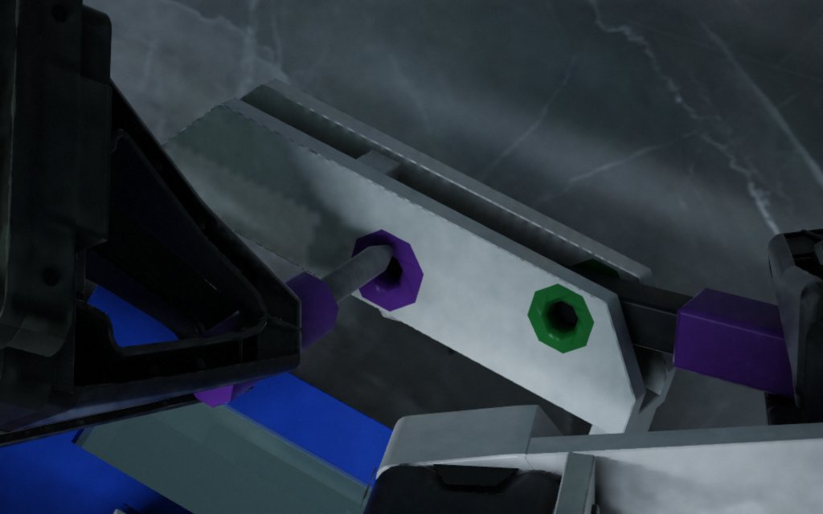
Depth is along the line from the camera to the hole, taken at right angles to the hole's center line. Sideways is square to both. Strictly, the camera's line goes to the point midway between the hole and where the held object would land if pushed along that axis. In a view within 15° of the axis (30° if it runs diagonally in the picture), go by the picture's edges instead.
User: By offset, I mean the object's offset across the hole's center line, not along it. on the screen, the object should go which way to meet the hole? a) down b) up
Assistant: a
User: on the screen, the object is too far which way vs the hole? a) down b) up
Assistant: b
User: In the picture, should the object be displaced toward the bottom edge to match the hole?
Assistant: Yes
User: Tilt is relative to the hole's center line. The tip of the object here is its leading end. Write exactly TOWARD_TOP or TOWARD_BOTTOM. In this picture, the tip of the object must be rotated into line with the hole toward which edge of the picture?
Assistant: TOWARD_BOTTOM
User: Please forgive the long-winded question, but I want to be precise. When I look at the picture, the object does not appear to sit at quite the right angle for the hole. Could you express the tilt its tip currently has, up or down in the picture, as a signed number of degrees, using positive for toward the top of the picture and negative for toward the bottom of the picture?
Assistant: +2°
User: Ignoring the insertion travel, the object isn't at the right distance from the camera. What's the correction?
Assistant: Move it farther from the camera.
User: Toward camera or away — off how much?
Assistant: 4.3 mm toward the camera.
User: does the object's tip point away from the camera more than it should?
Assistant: no
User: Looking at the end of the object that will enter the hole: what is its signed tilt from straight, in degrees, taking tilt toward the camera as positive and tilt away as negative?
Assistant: 6°
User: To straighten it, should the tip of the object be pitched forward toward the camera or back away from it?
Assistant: The tip should be pitched back away from the camera.
